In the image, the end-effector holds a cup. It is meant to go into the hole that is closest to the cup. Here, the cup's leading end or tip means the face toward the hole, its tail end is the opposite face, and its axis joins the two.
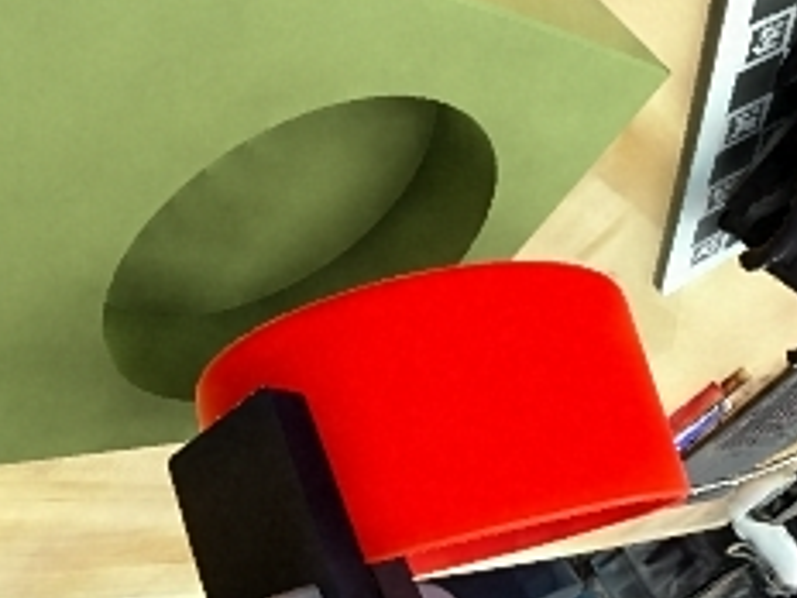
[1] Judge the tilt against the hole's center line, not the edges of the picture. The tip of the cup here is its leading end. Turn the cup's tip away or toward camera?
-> away

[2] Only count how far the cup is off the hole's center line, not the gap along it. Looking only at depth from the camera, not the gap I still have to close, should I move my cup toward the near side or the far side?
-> Toward the near side.

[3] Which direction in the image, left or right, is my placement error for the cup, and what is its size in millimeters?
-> Right, 7.2 mm

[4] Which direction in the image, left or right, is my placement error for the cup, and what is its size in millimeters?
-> Right, 7.2 mm

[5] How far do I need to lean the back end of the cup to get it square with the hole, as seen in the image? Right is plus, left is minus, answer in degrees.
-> 18°

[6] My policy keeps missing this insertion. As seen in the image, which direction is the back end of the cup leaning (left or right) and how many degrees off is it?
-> Left, 18 degrees

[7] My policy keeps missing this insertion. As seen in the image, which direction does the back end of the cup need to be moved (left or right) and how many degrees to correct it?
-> Right, 18 degrees
